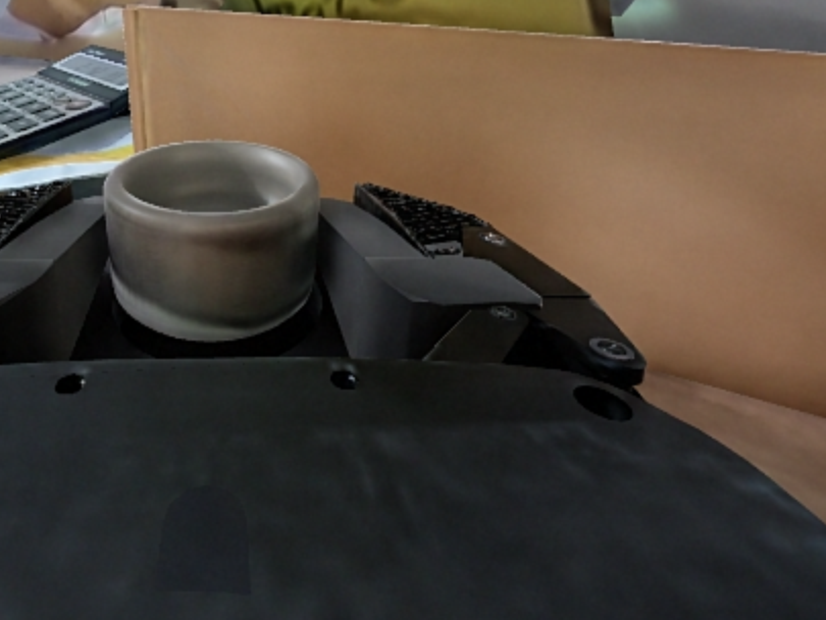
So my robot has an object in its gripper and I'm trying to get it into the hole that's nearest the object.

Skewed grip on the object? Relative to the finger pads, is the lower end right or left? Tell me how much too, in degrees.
Right, 1 degree
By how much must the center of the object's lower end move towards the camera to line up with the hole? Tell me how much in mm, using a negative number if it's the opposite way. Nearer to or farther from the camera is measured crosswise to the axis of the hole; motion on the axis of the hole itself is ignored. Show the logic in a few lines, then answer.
Lower end at [215, 277], hole at [218, 291]
Gap along the axis ≈ 1.5 mm
Pushed straight in, it lands at [215, 282]
Its miss has a component of 9.3 px away from the camera
Scale that way ≈ 1.91 px/mm
Offset = 9.3 / 1.91 = 4.9 mm
So: 4.9
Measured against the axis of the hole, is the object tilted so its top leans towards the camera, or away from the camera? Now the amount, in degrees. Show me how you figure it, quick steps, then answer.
Lower end at [215, 277]
30 mm back along its center line: [214, 190]
If it were straight, that would be at [214, 190]
The difference has a component of 0.3 px towards the camera
At about 1.37 px/mm, that's 0.3 / 1.37 = 0.2 mm
Its top leans asin(0.2 / 30) = 0° that way
So: 0 degrees
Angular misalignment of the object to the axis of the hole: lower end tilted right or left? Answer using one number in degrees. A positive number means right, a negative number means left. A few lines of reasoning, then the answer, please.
Lower end at [215, 277]
30 mm back along its center line: [214, 190]
If it were straight, that would be at [214, 190]
The difference has a component of 0.0 px right
At about 3.4 px/mm, that's 0.0 / 3.4 = 0.0 mm
Its top leans asin(0.0 / 30) = 0° that way
So: 0
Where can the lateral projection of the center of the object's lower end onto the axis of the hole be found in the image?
[218, 287]
